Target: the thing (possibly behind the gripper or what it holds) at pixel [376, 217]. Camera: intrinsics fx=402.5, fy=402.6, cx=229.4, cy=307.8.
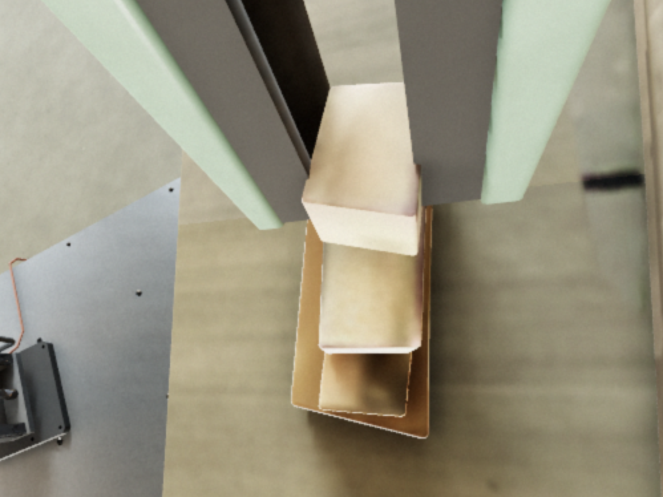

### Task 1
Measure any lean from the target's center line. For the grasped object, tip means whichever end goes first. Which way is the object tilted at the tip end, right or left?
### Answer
Right

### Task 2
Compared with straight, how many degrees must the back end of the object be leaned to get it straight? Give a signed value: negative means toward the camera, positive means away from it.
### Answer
-7°

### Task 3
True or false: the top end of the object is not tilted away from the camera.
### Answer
False

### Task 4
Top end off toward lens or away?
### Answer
away
